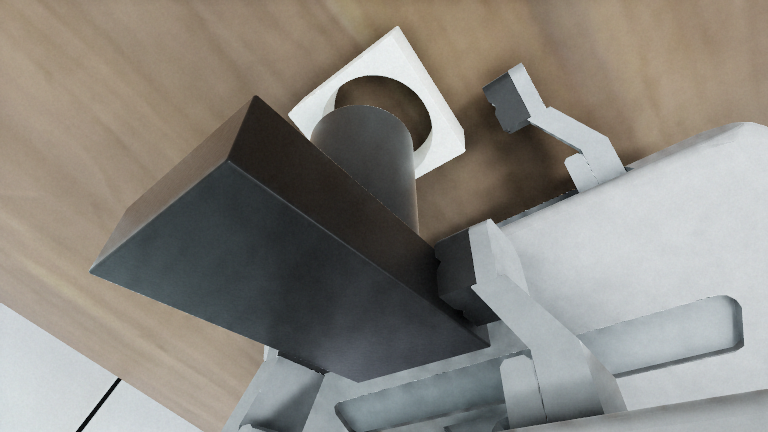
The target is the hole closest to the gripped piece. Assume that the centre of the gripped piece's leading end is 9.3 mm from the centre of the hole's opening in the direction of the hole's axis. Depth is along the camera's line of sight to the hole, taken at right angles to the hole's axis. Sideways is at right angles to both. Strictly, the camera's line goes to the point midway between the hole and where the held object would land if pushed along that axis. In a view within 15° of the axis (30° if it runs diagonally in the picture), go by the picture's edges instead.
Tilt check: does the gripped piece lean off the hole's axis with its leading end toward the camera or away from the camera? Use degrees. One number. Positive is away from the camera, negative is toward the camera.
-10
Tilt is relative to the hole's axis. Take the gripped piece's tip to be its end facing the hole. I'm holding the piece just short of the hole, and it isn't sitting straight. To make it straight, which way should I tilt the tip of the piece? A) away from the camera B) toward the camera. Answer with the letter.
A
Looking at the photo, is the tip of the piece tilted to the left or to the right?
To the left.
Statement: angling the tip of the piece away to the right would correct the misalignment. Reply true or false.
true
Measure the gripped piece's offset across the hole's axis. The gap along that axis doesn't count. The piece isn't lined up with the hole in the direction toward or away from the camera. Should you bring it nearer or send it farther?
Nearer
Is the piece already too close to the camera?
No
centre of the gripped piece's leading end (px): (361, 149)
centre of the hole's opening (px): (375, 132)
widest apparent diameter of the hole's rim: 113 px
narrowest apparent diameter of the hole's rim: 104 px
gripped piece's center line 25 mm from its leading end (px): (358, 200)
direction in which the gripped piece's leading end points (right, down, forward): [0.01, -0.75, 0.66]
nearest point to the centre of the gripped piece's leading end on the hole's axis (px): (371, 143)
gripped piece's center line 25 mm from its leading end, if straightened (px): (345, 184)
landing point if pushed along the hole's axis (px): (366, 138)
